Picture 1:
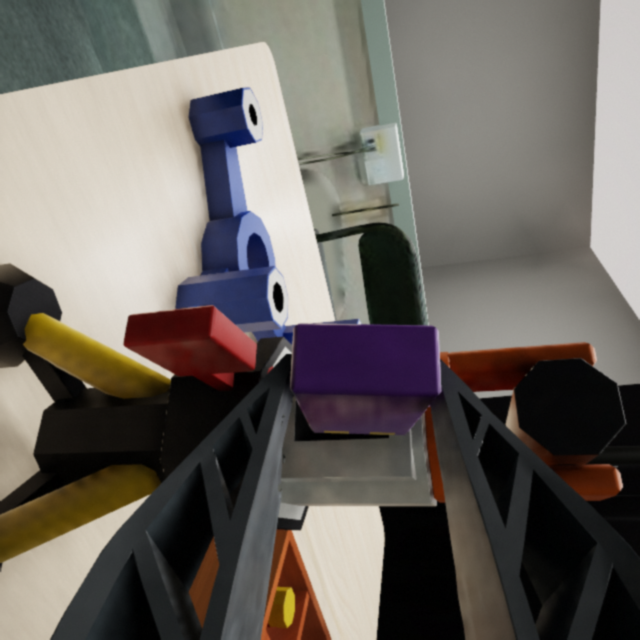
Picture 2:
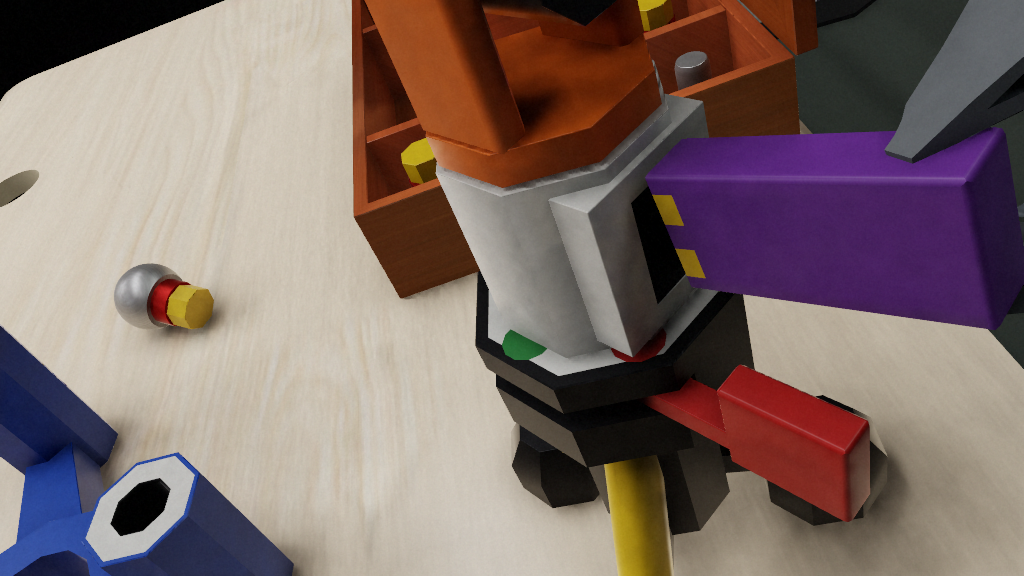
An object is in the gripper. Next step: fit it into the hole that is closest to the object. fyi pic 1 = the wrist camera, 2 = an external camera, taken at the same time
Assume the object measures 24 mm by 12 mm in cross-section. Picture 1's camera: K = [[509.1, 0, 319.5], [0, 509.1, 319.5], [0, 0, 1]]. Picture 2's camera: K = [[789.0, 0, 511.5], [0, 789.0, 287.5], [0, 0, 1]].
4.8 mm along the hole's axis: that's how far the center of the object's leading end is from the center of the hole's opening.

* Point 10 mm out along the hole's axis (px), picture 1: (330, 405)
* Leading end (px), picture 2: (684, 214)
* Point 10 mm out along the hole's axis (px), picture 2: (714, 250)
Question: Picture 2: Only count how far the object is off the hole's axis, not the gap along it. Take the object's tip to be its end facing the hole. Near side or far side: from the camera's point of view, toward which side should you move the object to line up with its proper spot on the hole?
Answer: Far side
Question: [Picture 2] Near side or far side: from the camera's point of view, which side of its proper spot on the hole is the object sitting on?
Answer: Near side
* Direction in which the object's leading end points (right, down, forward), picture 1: [0.05, 0.34, 0.94]
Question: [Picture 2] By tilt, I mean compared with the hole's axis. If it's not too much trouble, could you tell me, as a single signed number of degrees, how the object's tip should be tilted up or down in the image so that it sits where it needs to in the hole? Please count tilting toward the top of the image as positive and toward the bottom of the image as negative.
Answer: +11°
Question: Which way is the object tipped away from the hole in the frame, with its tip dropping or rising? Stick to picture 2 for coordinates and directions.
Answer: dropping
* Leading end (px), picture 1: (359, 410)
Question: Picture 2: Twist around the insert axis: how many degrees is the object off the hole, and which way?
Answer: 2°, clockwise
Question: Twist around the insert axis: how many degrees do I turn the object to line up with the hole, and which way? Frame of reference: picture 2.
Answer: 2°, counterclockwise
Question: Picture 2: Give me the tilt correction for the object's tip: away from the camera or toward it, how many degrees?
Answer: Toward the camera, 8°
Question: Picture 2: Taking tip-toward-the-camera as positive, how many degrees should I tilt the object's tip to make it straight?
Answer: 8 degrees
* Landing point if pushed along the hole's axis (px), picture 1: (363, 414)
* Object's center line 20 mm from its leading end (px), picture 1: (361, 394)
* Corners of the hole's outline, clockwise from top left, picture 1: (295, 392), (387, 386), (389, 438), (293, 441)
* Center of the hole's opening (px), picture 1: (340, 414)
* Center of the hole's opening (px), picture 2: (667, 234)
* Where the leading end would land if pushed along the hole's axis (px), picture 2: (662, 207)
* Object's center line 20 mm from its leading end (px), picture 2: (790, 220)
